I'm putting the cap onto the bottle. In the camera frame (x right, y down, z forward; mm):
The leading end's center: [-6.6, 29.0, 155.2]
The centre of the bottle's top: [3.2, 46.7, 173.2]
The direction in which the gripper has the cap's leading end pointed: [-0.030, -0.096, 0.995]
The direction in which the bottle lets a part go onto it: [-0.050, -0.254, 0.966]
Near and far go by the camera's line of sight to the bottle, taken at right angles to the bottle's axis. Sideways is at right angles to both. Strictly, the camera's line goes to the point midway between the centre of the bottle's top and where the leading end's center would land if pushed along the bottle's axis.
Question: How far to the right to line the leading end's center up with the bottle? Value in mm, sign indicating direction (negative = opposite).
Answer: 8.8

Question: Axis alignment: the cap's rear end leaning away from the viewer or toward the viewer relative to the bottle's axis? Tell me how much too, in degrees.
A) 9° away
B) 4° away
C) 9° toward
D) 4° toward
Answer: C

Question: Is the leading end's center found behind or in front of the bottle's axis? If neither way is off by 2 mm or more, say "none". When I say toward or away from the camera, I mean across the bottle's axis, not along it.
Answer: in front

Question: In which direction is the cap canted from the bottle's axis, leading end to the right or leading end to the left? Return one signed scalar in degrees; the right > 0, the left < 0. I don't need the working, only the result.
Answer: 0
